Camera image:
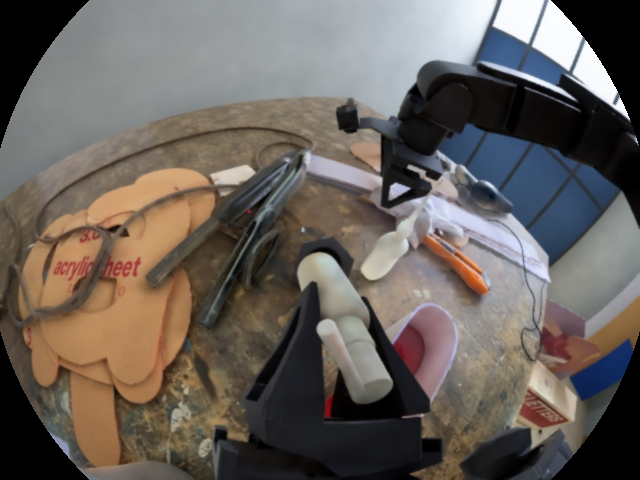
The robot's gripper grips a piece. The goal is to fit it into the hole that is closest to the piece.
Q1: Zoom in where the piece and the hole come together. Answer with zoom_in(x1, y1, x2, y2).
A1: zoom_in(250, 200, 430, 380)
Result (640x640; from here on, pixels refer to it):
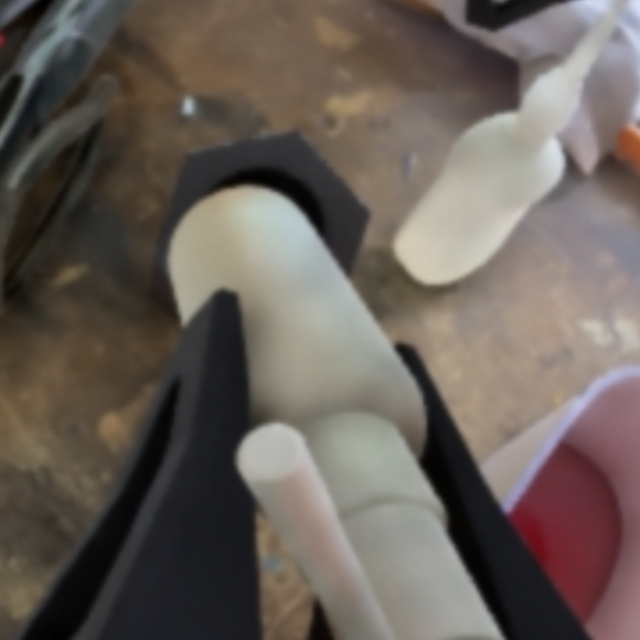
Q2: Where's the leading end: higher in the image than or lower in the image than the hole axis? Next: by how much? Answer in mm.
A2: 1.8 mm lower
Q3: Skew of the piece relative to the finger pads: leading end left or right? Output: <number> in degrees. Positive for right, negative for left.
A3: -1
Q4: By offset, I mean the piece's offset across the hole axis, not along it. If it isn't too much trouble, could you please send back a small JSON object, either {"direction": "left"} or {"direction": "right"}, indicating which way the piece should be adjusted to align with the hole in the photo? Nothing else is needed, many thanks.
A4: {"direction": "right"}
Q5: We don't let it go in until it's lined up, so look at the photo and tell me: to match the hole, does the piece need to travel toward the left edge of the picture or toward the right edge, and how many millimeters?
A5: Toward the right edge, 6.0 mm
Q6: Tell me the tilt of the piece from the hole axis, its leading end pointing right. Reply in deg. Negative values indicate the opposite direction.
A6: -8
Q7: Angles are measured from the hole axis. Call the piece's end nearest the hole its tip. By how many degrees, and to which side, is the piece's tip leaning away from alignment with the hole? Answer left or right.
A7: 8 degrees, left
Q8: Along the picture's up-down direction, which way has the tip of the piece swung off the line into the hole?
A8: Upward
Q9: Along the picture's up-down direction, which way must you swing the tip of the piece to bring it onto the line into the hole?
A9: Downward
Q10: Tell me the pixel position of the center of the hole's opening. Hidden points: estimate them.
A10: (262, 237)
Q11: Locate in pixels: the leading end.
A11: (240, 252)
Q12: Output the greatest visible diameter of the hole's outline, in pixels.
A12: 140
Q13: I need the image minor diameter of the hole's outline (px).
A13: 137
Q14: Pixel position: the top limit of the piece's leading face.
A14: (244, 184)
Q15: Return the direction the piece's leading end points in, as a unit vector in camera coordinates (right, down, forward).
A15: [-0.19, -0.29, 0.94]
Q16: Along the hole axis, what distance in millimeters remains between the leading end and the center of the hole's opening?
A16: Can't tell exactly from nearly end-on: roughly 0 to 17 mm. A look from the side would settle it.
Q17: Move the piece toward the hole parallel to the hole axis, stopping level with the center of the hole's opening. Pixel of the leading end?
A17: (237, 244)
